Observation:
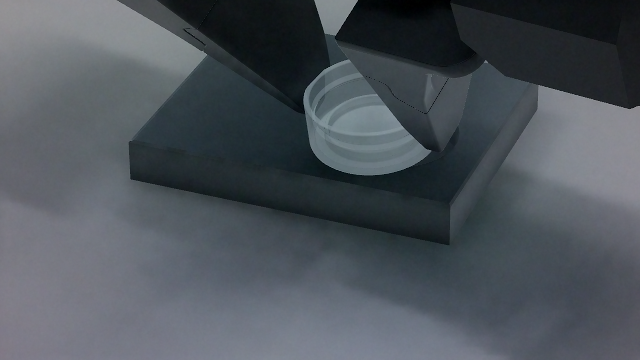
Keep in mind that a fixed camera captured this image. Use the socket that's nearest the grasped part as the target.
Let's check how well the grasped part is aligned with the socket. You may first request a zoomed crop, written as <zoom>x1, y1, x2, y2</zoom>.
<zoom>210, 0, 530, 320</zoom>
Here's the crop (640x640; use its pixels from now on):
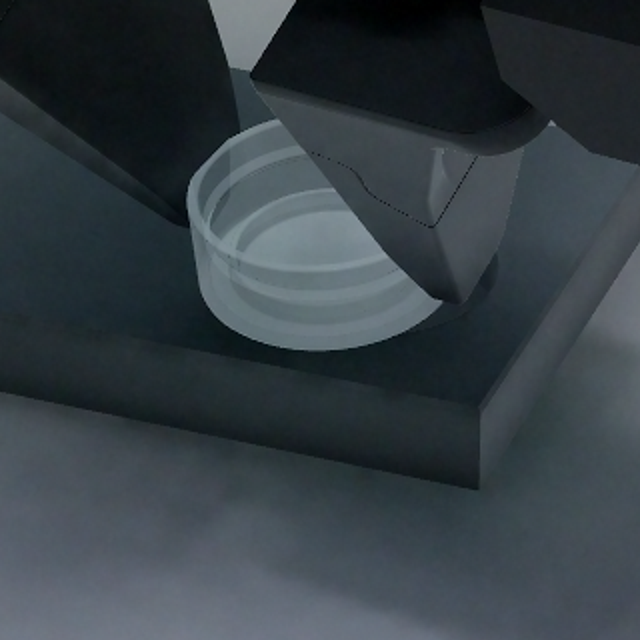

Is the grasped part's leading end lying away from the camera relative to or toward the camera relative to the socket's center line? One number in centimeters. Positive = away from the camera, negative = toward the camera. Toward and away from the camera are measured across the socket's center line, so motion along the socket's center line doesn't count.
-0.9

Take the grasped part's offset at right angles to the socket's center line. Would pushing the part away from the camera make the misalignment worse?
No

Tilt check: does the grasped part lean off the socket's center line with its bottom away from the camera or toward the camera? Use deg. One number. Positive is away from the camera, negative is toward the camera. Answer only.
6

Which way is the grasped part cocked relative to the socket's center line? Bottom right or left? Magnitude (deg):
Right, 4°

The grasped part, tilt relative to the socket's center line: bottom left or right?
Right

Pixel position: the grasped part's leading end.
(329, 273)

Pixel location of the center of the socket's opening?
(357, 263)

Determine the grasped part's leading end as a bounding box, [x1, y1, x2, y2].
[199, 196, 459, 354]

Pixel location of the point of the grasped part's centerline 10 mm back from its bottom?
(322, 202)

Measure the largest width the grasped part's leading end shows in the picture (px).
262 px

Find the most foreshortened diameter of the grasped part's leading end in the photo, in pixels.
156 px

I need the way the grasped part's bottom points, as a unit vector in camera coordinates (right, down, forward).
[0.08, 0.79, 0.61]

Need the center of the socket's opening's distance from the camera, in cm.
58.1 cm

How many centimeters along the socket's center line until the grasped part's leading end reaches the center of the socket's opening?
0.4 cm

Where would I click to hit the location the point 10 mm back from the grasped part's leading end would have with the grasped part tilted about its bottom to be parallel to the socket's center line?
(329, 196)

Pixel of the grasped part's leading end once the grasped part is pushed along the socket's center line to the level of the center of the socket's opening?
(329, 302)

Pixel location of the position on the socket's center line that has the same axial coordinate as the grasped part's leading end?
(357, 235)
